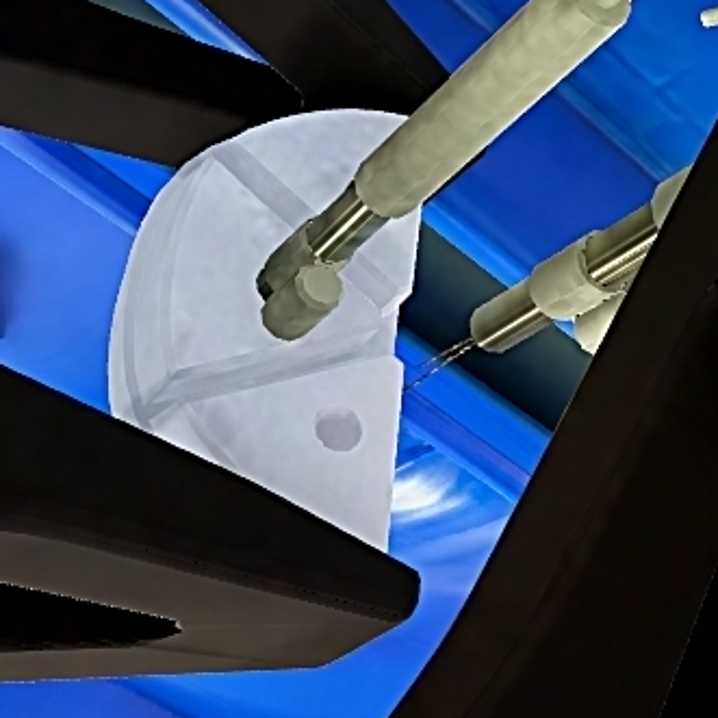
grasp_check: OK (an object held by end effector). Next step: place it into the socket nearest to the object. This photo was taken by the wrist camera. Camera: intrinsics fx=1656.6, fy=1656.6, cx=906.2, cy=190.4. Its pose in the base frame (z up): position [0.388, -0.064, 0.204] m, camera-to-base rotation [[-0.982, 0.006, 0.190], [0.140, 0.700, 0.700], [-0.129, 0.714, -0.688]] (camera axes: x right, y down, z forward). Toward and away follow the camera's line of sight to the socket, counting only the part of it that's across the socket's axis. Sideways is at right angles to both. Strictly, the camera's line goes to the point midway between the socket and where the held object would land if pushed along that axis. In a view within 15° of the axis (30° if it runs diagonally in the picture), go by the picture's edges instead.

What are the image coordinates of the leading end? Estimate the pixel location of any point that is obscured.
x=411, y=378

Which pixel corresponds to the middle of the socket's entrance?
x=336, y=429

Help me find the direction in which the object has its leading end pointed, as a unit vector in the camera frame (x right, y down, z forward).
[-0.67, 0.36, 0.65]

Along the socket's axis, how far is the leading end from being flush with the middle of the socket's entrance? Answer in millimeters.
7.2 mm

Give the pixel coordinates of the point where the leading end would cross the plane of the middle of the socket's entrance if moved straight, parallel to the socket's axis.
x=363, y=415

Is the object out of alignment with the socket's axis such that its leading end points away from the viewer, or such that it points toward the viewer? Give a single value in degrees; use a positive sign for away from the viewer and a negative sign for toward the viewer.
5

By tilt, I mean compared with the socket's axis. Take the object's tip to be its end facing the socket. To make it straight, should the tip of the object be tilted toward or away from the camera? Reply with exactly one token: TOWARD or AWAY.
TOWARD

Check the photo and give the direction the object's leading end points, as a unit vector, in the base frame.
[0.78, 0.61, -0.11]

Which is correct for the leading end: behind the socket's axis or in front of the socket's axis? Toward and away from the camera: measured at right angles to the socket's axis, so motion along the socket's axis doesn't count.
behind

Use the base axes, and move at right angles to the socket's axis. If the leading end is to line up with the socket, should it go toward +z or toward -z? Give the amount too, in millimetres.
+z, 2.1 mm

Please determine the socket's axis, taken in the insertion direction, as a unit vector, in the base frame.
[0.78, 0.63, 0.00]
